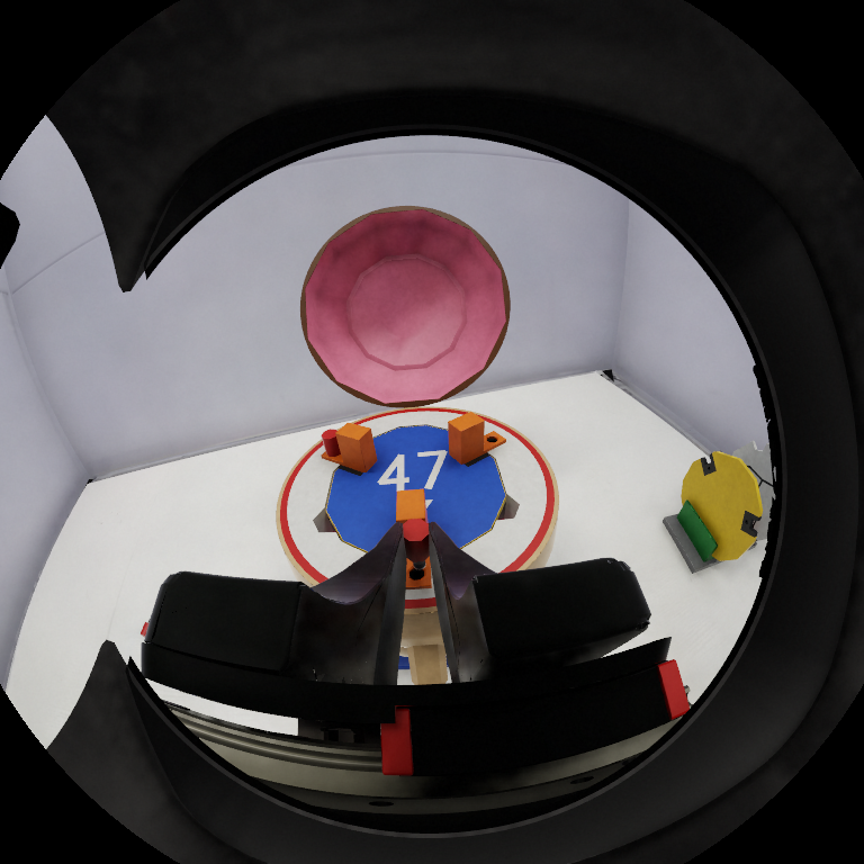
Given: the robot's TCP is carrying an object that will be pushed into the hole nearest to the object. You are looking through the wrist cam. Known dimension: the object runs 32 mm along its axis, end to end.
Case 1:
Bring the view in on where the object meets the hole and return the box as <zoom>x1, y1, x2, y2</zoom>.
<zoom>360, 500, 480, 620</zoom>
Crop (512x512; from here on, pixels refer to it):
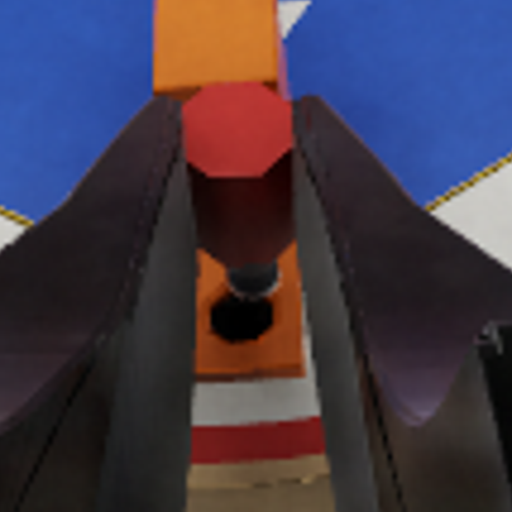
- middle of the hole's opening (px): [240, 312]
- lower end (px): [255, 292]
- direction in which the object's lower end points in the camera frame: [0.04, 0.81, 0.59]
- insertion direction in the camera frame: [0.06, 0.82, 0.57]
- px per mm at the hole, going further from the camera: 7.1
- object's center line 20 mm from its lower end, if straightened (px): [238, 191]
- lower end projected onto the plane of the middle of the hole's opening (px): [259, 313]

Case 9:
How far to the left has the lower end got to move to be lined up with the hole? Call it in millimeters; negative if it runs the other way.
+2.1

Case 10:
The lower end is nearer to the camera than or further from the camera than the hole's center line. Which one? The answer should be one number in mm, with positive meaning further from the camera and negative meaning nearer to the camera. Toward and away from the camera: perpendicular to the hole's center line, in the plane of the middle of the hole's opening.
-0.7

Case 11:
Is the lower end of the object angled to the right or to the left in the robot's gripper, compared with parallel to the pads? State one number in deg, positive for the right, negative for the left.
0
